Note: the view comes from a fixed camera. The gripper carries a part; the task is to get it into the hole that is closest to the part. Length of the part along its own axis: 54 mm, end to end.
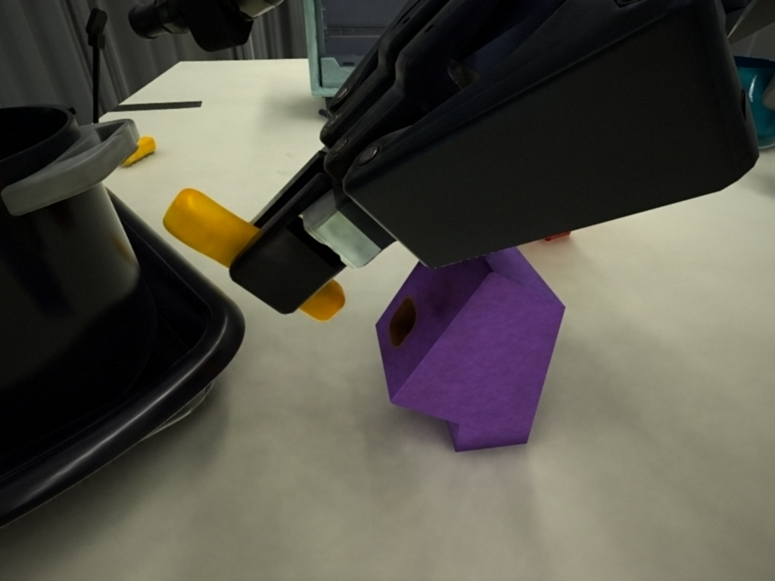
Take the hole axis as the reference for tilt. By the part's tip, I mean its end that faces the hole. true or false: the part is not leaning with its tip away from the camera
false
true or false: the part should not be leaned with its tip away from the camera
true
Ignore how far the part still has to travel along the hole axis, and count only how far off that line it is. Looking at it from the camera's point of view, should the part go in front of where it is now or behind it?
front
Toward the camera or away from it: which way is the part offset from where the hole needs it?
Away
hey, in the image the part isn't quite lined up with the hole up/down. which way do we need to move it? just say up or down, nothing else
up
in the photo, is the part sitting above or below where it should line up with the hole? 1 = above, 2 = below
2
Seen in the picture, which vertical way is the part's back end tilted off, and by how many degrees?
Up, 10°
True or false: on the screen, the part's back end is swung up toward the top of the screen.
True
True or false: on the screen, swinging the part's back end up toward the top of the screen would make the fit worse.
True
